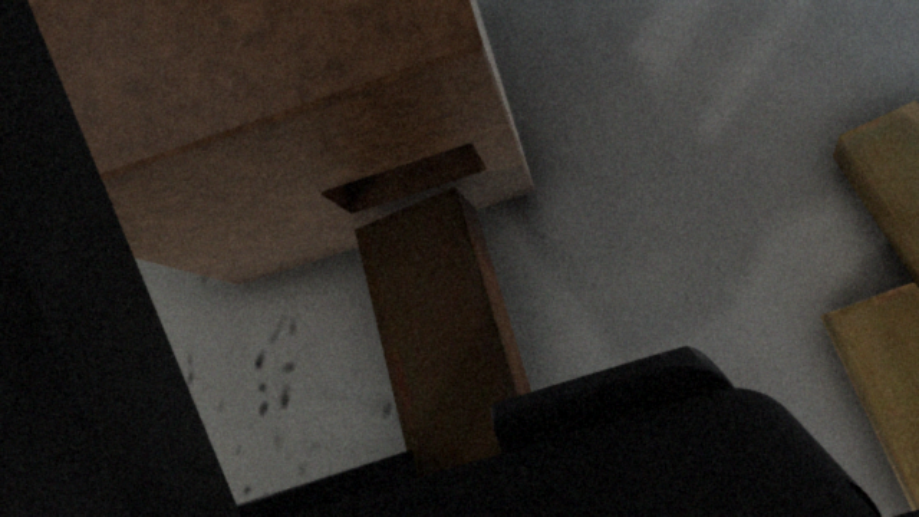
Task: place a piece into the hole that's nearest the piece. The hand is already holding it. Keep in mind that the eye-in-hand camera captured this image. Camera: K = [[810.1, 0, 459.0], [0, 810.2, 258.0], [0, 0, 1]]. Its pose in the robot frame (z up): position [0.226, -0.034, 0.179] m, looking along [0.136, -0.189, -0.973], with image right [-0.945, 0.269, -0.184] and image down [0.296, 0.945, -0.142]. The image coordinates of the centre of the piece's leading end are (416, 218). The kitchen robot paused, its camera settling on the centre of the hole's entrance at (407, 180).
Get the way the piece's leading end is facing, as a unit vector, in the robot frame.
[0.04, -0.98, -0.21]
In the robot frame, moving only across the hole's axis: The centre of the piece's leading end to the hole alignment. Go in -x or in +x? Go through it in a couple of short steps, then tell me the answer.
Move right ≈ 0.3 mm, along [-0.98, 0.00, -0.18]
Move away from the camera ≈ -14.1 mm, along [0.18, 0.00, -0.98]
x: 0.3 × -0.98 + -14.1 × 0.18 = -2.8 mm
Answer: -x
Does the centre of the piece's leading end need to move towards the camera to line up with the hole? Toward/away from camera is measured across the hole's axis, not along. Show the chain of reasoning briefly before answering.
Leading end at (416, 218), hole at (407, 180)
Gap along the axis ≈ 3.8 mm
Pushed straight in, it lands at (411, 200)
Its miss has a component of 20.5 px away from the camera
Scale that way ≈ 1.46 px/mm
Offset = 20.5 / 1.46 = 14.0 mm
Answer: yes
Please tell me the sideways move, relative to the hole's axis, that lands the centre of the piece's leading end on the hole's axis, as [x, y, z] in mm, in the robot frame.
[-2.7, 0.0, 13.8]
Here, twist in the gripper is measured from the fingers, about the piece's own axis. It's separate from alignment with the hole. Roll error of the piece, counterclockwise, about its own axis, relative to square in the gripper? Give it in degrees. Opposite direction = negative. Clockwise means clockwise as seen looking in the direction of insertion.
8
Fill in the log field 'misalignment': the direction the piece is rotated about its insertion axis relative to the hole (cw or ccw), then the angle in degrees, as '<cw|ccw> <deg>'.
ccw 7
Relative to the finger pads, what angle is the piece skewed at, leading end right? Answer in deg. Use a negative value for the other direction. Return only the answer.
-1
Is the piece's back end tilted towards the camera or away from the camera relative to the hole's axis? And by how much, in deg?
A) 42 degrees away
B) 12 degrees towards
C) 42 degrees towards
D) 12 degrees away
B
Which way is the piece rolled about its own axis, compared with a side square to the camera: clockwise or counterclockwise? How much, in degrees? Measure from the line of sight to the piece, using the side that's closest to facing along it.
counterclockwise, 16 degrees
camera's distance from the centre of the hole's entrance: 15.2 cm
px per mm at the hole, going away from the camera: 1.6
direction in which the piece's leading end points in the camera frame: [-0.26, -0.88, 0.39]
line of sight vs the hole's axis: 73 degrees
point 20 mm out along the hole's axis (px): (435, 282)
